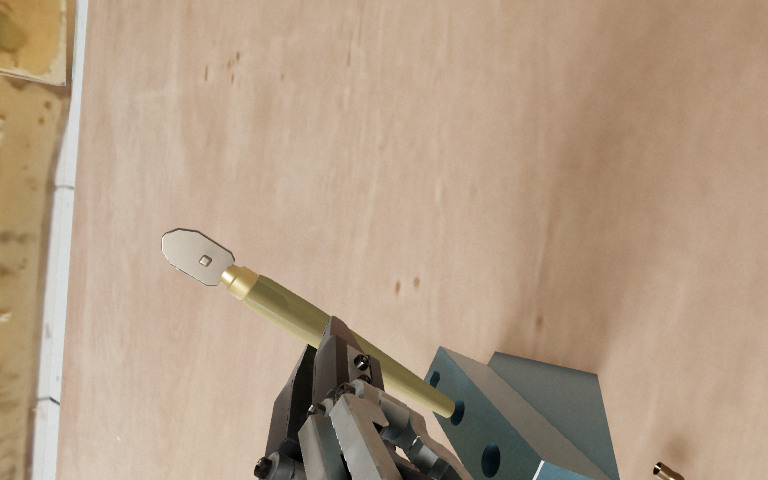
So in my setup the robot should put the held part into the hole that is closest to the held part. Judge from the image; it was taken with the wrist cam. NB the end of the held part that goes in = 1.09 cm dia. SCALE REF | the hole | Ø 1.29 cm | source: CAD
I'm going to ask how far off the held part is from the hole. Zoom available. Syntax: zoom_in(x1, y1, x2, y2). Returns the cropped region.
zoom_in(360, 350, 490, 480)
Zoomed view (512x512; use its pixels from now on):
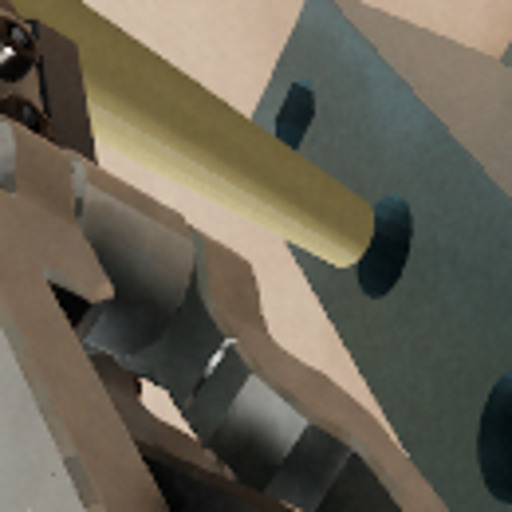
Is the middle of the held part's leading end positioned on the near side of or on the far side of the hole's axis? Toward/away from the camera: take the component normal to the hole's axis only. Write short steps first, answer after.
Leading end at [349, 232], hole at [383, 245]
Gap along the axis ≈ 6.1 mm
Pushed straight in, it lands at [390, 248]
Its miss has a component of 7.6 px to the near side
Scale that way ≈ 4.03 px/mm
Offset = 7.6 / 4.03 = 1.9 mm
Answer: near side
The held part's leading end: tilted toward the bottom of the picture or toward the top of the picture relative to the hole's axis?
down
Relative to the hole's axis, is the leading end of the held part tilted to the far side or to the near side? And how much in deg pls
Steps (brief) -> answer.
If it were straight, the held part would be seen about 62° from end-on
It's seen about 52° from end-on
Its tail end leans 62 - 52 = 10° to the near side, so its leading end points to the far side
Answer: 10 degrees to the far side
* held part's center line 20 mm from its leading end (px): [233, 161]
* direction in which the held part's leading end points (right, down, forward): [0.76, 0.57, 0.31]
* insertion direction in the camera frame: [0.89, 0.41, 0.19]
